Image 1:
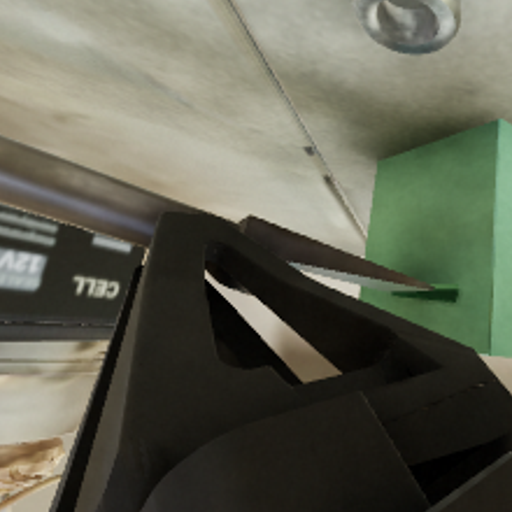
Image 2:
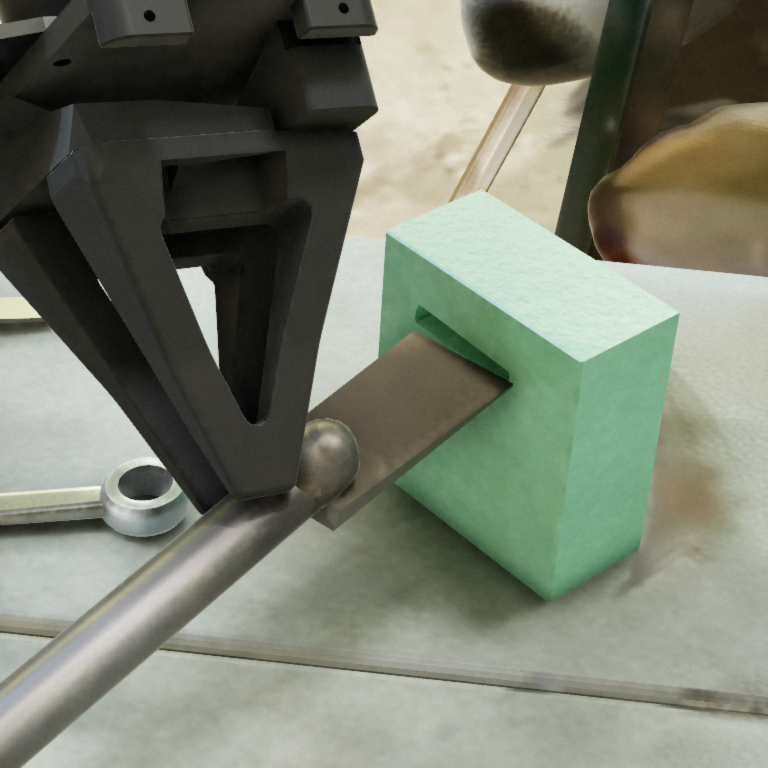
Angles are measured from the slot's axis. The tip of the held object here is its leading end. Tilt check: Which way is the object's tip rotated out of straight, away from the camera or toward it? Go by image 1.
The tip is rotated 9° toward the camera.

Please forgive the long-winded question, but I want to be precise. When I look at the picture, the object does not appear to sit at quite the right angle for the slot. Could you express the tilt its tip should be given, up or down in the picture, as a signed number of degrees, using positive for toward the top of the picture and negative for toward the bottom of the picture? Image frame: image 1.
+6°

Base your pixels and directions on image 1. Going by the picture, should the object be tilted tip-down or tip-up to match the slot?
tip-up

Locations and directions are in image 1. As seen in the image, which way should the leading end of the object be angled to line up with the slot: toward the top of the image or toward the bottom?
top

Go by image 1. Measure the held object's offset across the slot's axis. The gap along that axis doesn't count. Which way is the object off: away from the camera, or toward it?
away
